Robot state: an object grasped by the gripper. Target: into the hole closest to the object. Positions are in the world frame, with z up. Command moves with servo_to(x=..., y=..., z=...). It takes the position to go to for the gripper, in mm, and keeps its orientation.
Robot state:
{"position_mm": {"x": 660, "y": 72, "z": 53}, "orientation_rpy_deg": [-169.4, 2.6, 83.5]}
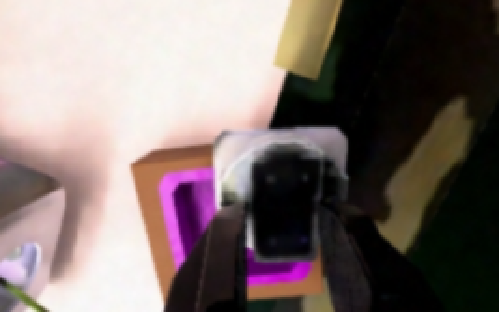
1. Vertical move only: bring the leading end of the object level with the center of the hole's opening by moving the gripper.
servo_to(x=660, y=72, z=47)
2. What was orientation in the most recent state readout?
[-169.4, 2.6, 83.5]
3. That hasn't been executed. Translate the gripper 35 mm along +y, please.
servo_to(x=660, y=107, z=53)
